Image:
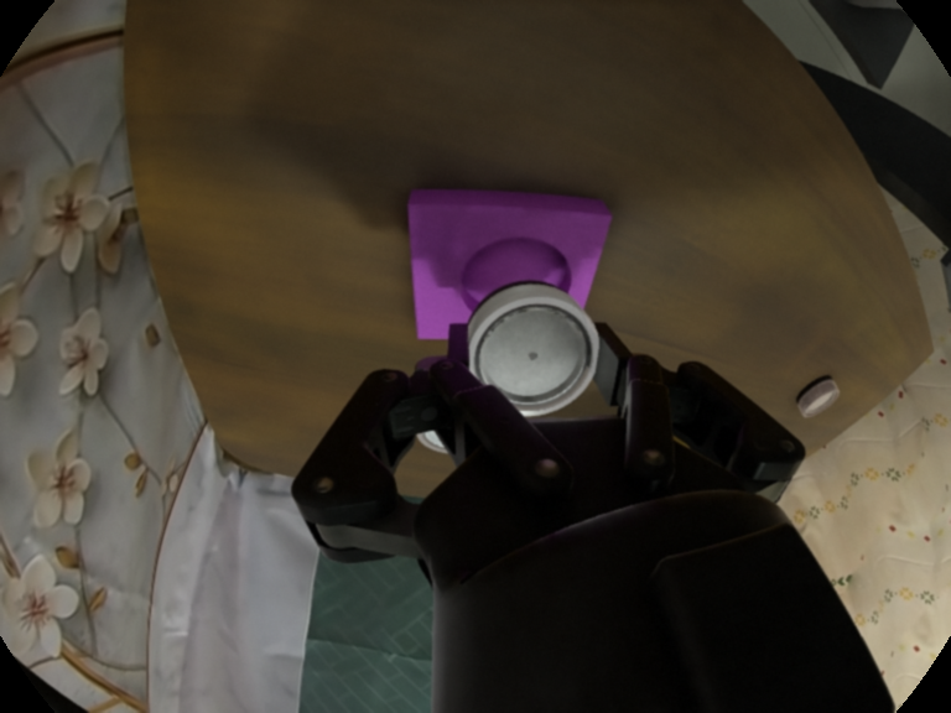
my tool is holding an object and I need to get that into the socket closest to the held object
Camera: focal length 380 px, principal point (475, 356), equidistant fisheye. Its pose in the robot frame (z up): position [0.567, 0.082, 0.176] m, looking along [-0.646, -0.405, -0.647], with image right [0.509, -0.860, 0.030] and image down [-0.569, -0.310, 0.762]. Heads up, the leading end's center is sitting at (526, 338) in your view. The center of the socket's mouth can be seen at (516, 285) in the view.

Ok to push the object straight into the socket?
Not yet. Tilt the object's back end 5° left and 21° away from the camera, pivoting on its leading end. Move the object 2.6 mm toward the camera. Then guide it straight in.
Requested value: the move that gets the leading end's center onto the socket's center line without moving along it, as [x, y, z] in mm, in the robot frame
[1.5, 2.2, 0.0]
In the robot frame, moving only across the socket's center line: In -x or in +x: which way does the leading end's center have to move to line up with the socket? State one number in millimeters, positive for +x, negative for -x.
+1.5
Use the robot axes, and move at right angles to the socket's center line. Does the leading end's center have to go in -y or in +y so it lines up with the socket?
+y
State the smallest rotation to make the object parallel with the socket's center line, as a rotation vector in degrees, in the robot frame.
[10, -19, 0]
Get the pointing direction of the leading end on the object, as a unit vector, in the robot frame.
[-0.33, -0.17, -0.93]
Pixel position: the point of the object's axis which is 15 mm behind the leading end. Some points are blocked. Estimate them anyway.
(531, 352)
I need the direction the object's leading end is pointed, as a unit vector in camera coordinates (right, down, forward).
[-0.04, -0.47, 0.88]
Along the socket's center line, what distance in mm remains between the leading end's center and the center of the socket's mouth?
36.9 mm
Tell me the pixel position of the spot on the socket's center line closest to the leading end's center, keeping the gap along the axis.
(524, 334)
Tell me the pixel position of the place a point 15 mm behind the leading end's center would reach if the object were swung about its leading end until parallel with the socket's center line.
(530, 362)
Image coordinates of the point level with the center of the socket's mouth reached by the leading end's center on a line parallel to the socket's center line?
(517, 288)
